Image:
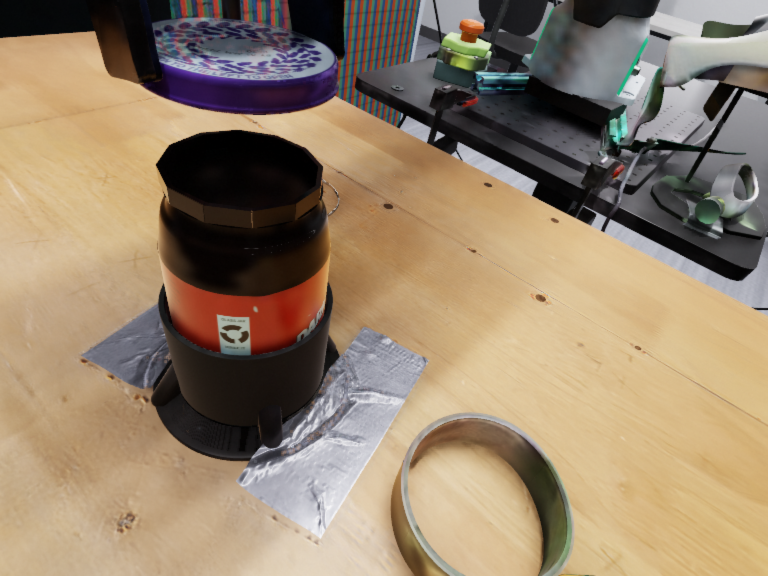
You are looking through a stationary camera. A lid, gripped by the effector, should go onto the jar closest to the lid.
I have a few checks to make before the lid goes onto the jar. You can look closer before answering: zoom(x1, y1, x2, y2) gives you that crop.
zoom(40, 0, 400, 360)
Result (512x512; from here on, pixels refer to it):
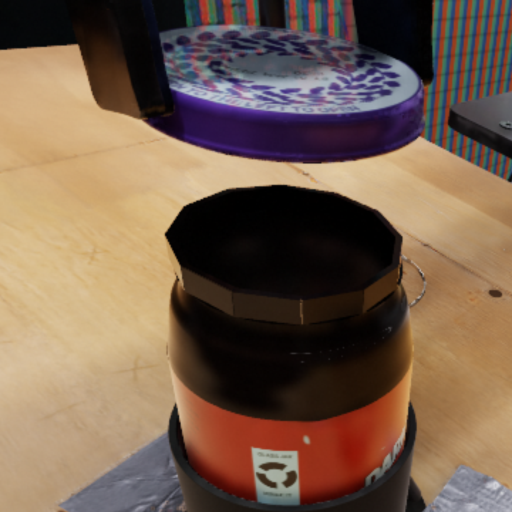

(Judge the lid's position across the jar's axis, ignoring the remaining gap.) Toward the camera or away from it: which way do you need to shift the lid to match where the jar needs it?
Toward

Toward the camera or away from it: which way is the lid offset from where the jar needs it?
Away

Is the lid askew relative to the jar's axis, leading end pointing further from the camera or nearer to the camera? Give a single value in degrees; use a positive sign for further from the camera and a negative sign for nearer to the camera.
-1

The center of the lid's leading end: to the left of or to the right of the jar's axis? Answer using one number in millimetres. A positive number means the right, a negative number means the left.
-0.2

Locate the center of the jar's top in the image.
[290, 235]

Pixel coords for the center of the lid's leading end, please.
[285, 106]

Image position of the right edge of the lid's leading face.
[423, 117]

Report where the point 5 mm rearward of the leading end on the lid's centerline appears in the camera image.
[284, 84]

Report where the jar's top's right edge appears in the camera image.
[403, 240]

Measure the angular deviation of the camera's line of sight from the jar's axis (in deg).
61

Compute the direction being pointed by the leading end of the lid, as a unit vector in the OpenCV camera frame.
[-0.16, 0.73, 0.66]

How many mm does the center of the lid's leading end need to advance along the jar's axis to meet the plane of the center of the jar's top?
31.2 mm

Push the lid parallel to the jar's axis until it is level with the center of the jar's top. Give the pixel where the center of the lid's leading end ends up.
[289, 225]

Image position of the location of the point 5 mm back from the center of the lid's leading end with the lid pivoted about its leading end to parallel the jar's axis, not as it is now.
[284, 84]
